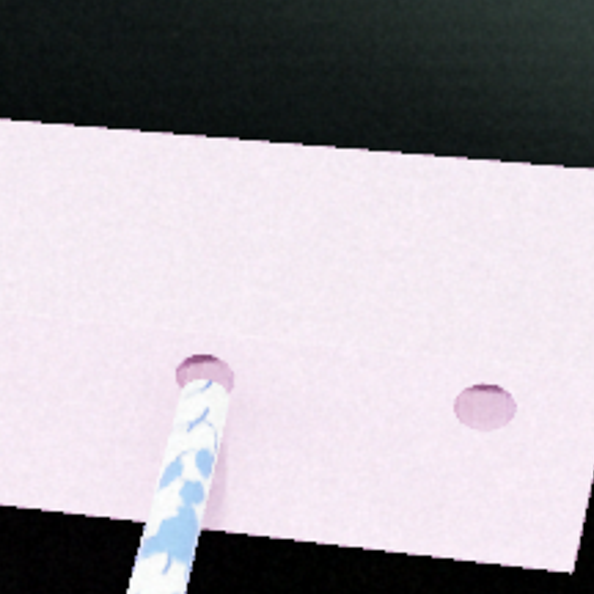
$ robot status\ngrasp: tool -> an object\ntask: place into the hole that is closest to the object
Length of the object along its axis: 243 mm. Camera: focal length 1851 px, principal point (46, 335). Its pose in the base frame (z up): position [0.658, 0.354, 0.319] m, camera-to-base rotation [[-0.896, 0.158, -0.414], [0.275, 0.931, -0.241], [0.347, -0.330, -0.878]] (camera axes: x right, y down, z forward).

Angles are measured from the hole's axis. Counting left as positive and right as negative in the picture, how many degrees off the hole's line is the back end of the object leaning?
2°
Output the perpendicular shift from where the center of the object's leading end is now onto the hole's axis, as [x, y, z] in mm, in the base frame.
[0.6, -1.5, 1.6]
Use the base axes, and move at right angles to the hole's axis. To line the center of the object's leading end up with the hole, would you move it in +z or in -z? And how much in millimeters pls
+z, 1.6 mm
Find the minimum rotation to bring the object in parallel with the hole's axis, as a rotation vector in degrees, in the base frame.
[0, -1, 1]
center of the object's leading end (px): (205, 395)
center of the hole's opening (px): (205, 377)
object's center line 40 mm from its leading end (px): (158, 583)
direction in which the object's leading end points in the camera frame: [0.22, -0.59, 0.78]
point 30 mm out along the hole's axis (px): (176, 514)
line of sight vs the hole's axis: 39°
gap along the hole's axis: 1.2 mm
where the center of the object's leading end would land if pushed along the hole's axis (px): (207, 390)
